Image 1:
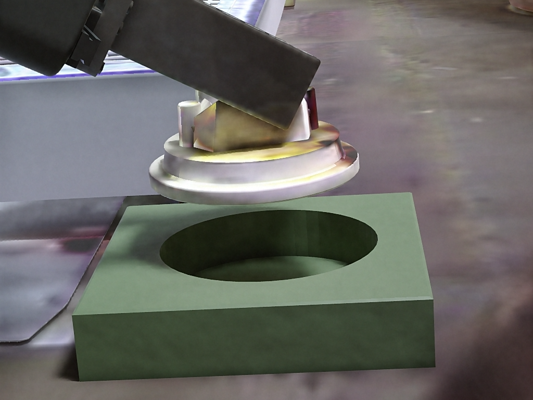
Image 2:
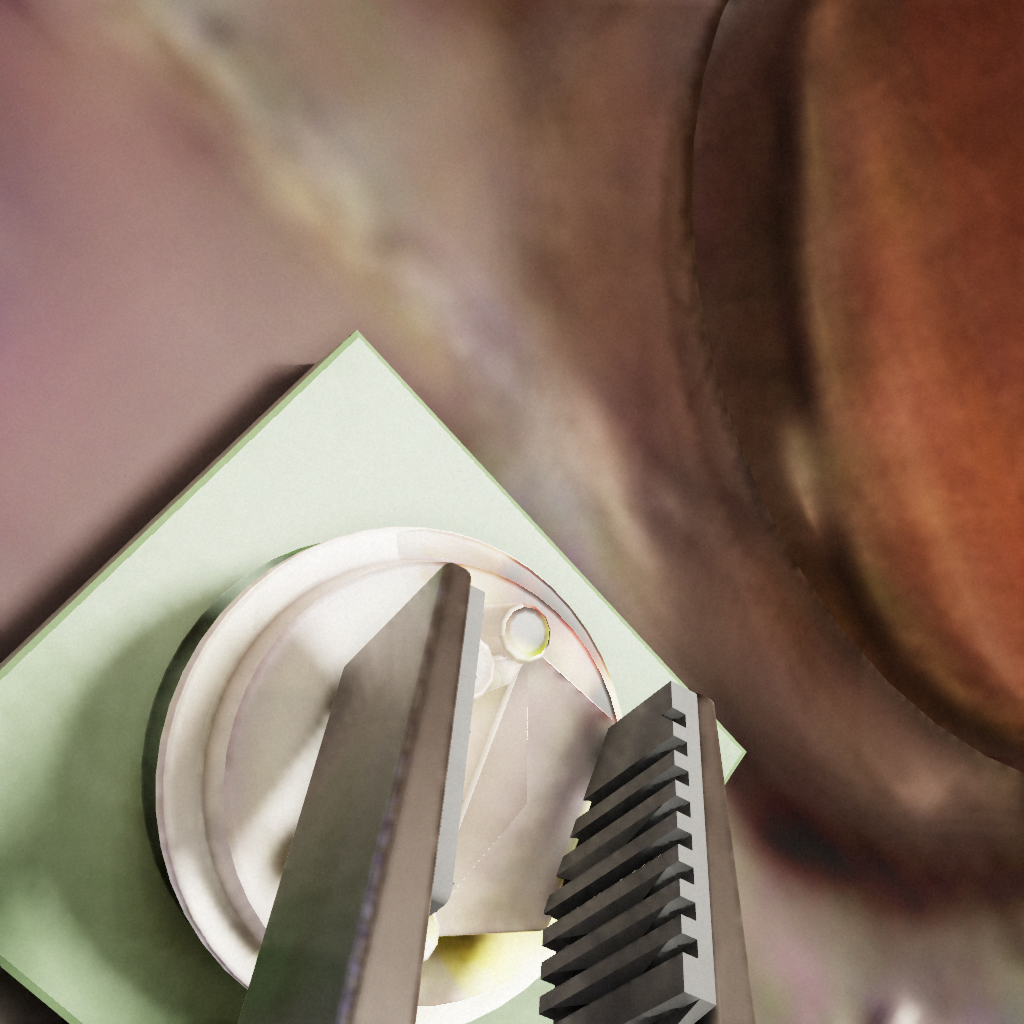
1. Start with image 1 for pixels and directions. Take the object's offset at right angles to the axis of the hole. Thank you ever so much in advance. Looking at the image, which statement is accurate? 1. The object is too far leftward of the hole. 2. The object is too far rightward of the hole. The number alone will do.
1

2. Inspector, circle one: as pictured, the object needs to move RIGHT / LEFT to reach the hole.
Right

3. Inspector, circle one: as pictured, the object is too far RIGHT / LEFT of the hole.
Left

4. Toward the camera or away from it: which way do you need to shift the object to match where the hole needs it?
Toward

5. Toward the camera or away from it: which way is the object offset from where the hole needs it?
Away
